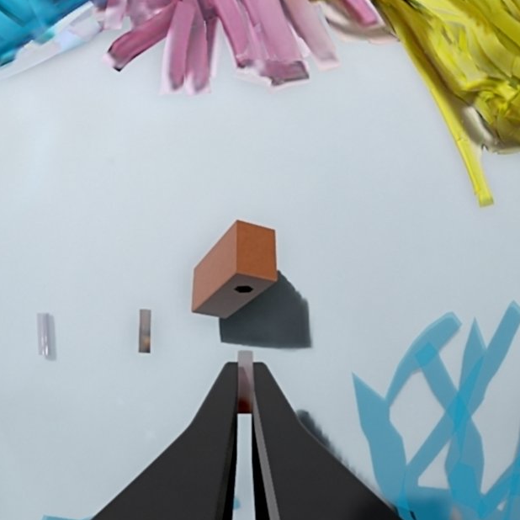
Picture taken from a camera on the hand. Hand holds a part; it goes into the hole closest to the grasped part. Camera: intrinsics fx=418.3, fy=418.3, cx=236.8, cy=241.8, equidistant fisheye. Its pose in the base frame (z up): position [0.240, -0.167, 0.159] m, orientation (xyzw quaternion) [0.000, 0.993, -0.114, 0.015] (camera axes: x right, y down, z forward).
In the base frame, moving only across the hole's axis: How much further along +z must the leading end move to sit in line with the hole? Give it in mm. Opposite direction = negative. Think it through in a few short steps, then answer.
Move right ≈ -0.5 mm, along [-1.00, 0.00, -0.01]
Move farther from the camera ≈ -2.3 mm, along [0.01, 0.29, -0.96]
z: -0.5 × -0.01 + -2.3 × -0.96 = 2.2 mm
Final answer: +2.2
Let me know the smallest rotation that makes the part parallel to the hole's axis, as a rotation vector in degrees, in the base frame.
[6, 0, 0]
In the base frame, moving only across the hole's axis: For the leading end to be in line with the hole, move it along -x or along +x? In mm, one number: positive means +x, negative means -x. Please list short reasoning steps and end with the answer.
Move right ≈ -0.5 mm, along [-1.00, 0.00, -0.01]
Move farther from the camera ≈ -2.3 mm, along [0.01, 0.29, -0.96]
x: -0.5 × -1.0 + -2.3 × 0.01 = 0.5 mm
Final answer: +0.5
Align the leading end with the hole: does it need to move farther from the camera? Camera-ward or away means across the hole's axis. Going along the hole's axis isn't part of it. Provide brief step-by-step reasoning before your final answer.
Leading end at [245, 351], hole at [243, 289]
Gap along the axis ≈ 17.3 mm
Pushed straight in, it lands at [245, 292]
Its miss has a component of 3.2 px farther from the camera
Scale that way ≈ 1.39 px/mm
Offset = 3.2 / 1.39 = 2.3 mm
Final answer: no
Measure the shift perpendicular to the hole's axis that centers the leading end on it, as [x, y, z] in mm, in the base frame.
[0.5, -0.7, 2.2]
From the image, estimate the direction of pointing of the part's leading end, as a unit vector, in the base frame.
[0.00, -0.98, -0.18]
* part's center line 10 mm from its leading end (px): [245, 388]
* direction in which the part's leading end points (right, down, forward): [0.01, -0.92, 0.40]
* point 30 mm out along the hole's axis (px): [243, 396]
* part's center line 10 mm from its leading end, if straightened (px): [245, 387]
